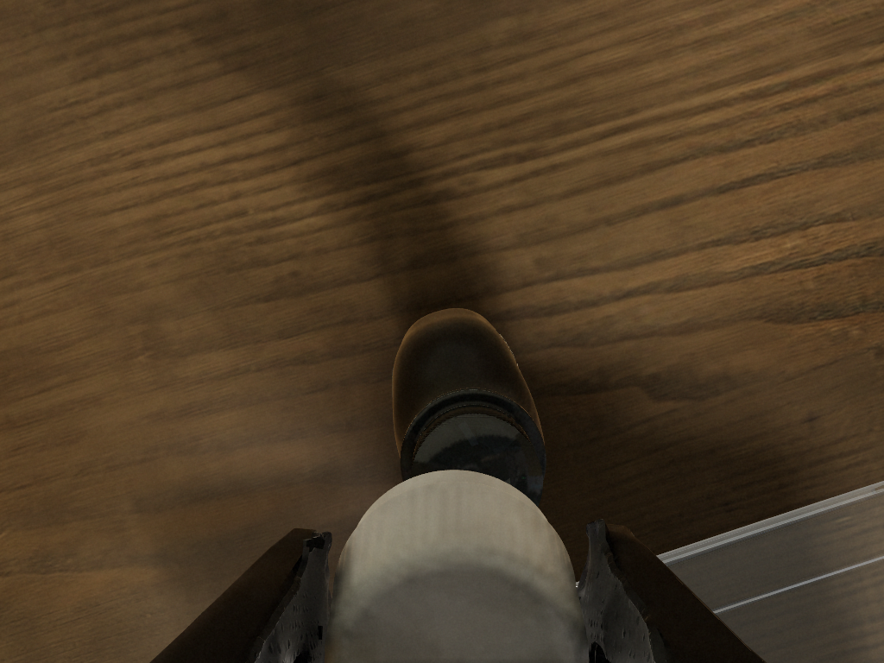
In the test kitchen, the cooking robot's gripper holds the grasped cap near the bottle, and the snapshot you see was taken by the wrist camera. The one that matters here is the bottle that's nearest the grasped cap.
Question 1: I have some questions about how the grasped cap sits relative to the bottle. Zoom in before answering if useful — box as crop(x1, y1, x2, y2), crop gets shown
crop(300, 253, 710, 663)
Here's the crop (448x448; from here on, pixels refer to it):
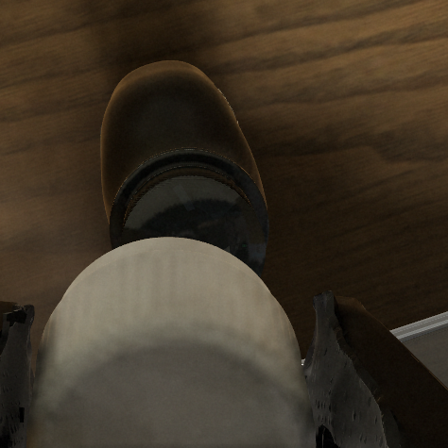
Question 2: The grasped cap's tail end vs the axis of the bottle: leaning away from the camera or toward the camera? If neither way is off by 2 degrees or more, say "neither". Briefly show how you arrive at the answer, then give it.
Leading end at [167, 344]
10 mm back along its center line: [169, 390]
If it were straight, that would be at [168, 379]
The difference has a component of 11.7 px away from the camera
At about 8.6 px/mm, that's 11.7 / 8.6 = 1.4 mm
Its tail end leans asin(1.4 / 10) = 8° that way, so its leading end points toward the camera
Answer: Away
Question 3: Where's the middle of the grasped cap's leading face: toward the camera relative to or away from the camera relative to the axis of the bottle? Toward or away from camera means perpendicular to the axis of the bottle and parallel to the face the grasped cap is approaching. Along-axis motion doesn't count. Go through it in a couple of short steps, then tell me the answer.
Leading end at [167, 344], bottle at [192, 251]
Gap along the axis ≈ 33.4 mm
Pushed straight on, it lands at [165, 263]
Its miss has a component of 9.6 px away from the camera
Scale that way ≈ 5.93 px/mm
Offset = 9.6 / 5.93 = 1.6 mm
Answer: Away
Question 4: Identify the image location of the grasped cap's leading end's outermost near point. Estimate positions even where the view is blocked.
[156, 235]
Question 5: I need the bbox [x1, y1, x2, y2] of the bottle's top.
[119, 180, 266, 322]
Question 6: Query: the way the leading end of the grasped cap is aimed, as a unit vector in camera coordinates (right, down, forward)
[0.00, -0.22, 0.98]
